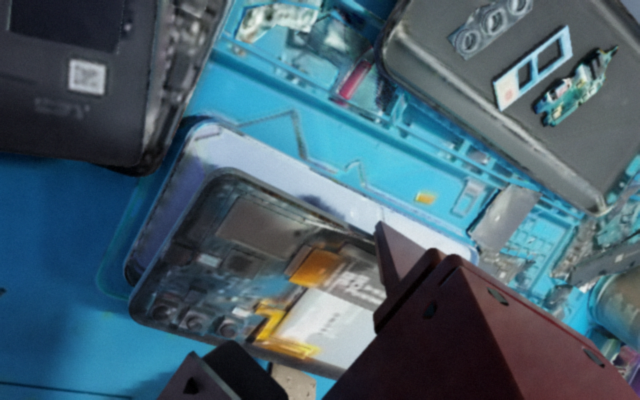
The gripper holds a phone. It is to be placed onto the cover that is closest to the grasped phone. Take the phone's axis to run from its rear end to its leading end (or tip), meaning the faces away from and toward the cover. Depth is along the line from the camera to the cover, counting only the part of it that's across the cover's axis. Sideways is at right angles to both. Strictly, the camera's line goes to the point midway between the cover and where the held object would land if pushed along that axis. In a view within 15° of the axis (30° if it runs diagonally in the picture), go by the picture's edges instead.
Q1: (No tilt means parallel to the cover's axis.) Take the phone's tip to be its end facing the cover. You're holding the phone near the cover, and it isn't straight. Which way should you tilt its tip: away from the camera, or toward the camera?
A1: away
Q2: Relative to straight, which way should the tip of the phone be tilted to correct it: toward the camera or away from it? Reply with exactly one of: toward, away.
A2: away
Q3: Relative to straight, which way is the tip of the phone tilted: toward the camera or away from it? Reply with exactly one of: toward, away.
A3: toward
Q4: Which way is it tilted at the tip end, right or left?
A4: right
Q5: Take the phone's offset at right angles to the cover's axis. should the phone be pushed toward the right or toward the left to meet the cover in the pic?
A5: toward the right
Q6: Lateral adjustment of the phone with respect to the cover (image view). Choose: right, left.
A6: Right
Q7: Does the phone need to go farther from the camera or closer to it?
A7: Closer to the camera, by 6 mm.
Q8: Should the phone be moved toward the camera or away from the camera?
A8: toward the camera
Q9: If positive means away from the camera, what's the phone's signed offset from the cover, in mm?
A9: +6 mm
